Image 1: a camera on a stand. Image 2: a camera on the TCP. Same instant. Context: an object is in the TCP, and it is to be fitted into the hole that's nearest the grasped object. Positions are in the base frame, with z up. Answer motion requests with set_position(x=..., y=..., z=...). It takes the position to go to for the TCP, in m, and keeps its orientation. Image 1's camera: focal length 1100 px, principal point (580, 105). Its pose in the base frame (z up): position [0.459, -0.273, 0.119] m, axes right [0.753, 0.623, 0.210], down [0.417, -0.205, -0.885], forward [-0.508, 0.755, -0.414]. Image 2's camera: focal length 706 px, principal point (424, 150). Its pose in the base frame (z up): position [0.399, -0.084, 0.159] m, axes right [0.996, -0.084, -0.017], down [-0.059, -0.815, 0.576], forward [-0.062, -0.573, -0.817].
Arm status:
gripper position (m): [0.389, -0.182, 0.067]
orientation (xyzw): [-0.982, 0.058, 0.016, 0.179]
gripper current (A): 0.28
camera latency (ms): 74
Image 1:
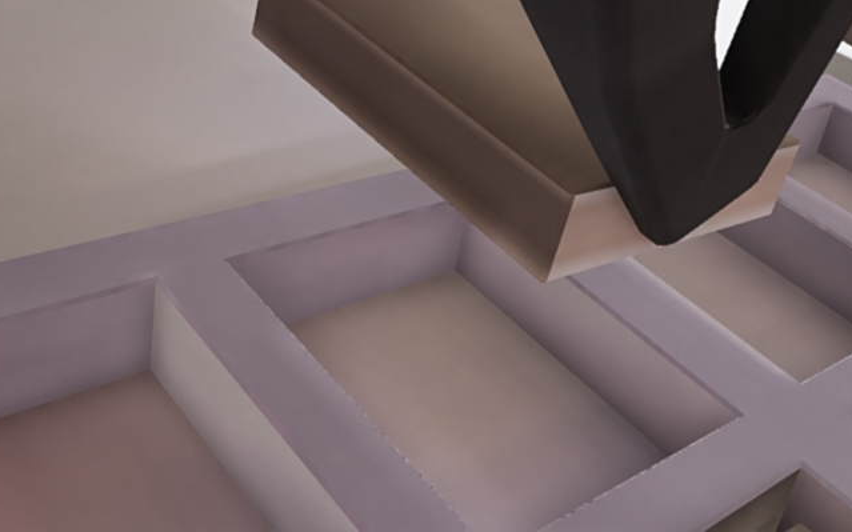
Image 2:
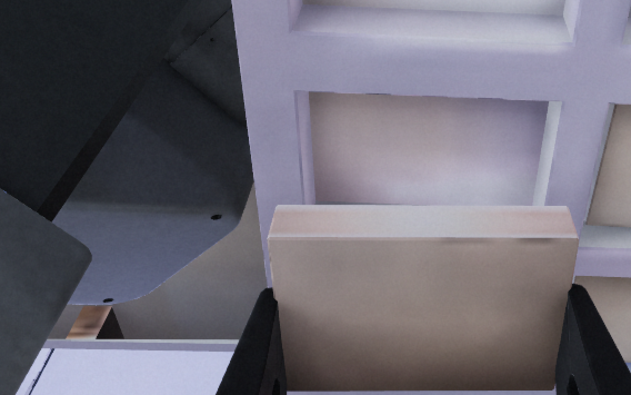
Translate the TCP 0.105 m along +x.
set_position(x=0.494, y=-0.182, z=0.067)
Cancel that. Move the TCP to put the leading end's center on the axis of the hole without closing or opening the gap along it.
set_position(x=0.390, y=-0.180, z=0.067)
